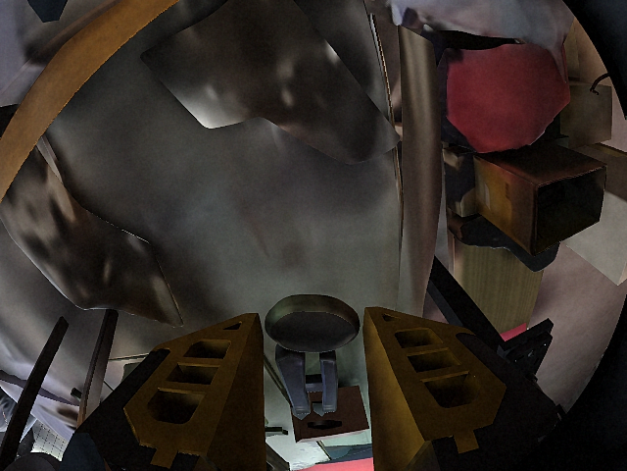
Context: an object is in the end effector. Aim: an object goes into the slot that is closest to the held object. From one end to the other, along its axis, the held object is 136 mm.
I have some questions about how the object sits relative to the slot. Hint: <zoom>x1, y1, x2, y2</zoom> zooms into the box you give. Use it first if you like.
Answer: <zoom>220, 291, 400, 471</zoom>
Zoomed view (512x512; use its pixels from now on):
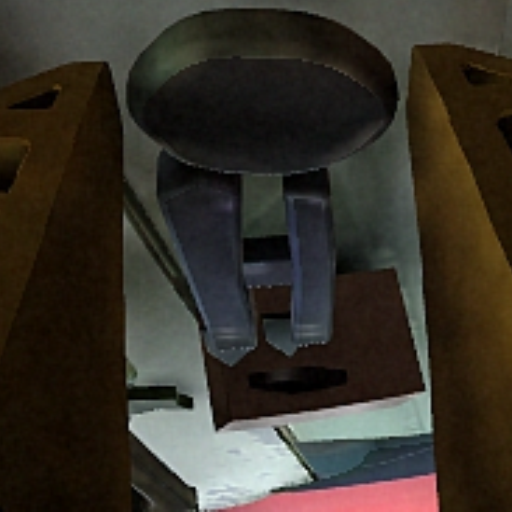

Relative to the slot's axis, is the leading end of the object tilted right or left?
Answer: right

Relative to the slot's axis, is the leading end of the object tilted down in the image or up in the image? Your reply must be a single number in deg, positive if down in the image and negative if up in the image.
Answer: 1.1

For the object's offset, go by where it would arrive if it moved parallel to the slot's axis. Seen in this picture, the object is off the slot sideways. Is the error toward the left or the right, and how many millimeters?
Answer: Toward the left, 15.9 mm

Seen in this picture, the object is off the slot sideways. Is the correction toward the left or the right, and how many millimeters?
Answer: Toward the right, 15.9 mm

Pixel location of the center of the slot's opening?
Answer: (298, 380)

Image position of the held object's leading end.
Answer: (260, 359)

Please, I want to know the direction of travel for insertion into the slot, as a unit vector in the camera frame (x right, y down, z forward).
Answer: [-0.23, 0.73, 0.64]

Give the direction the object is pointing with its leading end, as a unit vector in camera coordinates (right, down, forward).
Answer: [0.04, 0.76, 0.64]

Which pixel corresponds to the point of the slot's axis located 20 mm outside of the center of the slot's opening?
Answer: (320, 364)

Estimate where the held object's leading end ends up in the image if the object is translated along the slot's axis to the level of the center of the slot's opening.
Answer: (240, 378)

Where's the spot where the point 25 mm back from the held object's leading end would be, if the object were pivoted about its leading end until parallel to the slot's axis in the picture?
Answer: (286, 334)

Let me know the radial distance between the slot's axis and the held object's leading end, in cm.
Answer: 1.59
